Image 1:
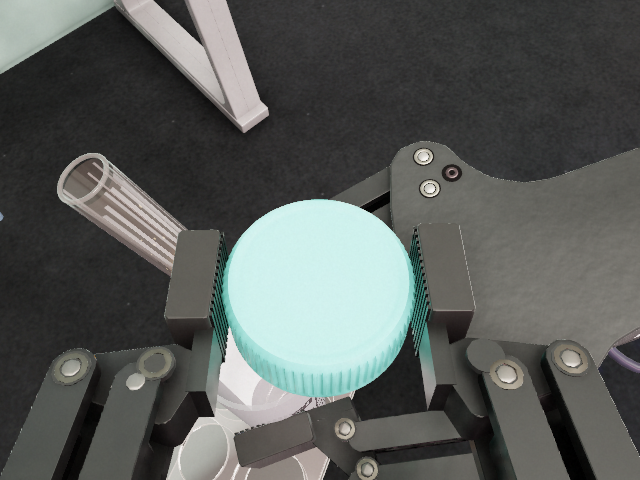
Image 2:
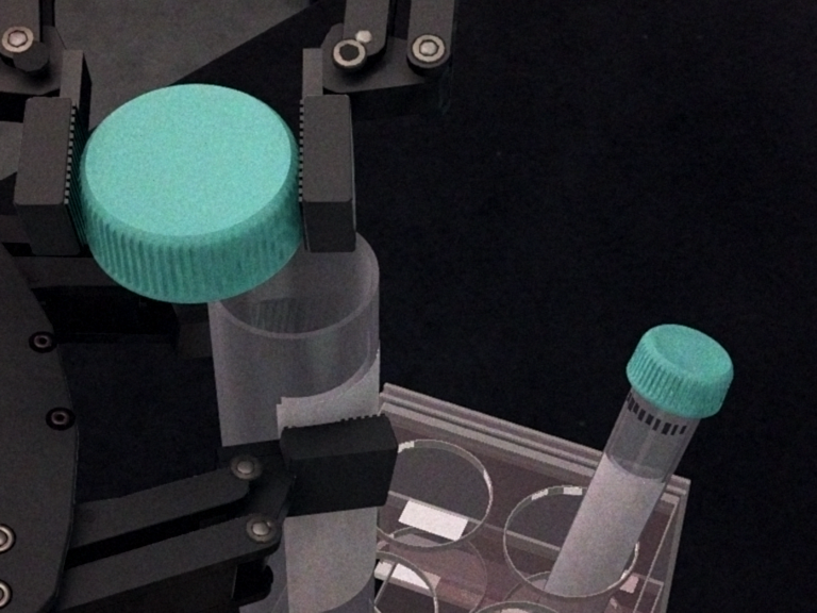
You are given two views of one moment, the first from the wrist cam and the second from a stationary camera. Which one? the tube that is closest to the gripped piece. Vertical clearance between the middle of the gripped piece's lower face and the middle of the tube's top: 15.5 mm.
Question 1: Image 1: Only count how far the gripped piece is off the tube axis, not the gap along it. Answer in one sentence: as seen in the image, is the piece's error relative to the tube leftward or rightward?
Its error is rightward.
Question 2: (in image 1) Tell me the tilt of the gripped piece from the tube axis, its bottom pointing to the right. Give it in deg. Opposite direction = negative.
-1.7
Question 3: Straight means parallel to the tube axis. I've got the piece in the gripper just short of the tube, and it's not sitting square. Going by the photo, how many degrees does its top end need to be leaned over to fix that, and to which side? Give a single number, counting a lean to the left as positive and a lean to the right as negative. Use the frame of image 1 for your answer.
1.7°
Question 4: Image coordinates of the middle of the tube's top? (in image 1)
(255, 343)
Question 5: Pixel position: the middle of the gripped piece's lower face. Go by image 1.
(319, 307)
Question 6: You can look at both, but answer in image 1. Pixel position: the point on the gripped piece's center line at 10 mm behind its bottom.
(318, 285)
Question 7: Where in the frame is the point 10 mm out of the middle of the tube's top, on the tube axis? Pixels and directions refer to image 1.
(248, 330)
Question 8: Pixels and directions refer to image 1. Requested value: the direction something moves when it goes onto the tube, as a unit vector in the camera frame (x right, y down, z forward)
[0.02, 0.43, 0.90]
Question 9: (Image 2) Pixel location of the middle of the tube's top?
(292, 273)
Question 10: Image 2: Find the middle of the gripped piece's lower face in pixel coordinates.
(196, 218)
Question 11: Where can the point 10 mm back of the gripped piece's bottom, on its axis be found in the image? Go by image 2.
(190, 174)
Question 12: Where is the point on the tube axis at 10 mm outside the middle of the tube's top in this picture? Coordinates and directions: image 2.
(290, 230)
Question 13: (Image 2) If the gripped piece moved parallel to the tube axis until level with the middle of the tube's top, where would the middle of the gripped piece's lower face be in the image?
(204, 285)
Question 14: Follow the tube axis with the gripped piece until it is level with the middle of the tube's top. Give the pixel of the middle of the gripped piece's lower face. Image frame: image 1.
(320, 330)
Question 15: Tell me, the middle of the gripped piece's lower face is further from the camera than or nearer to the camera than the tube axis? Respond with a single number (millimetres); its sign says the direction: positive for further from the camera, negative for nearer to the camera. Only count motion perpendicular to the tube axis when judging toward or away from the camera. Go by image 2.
-1.1
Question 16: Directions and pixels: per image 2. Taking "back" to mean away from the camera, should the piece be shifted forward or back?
back
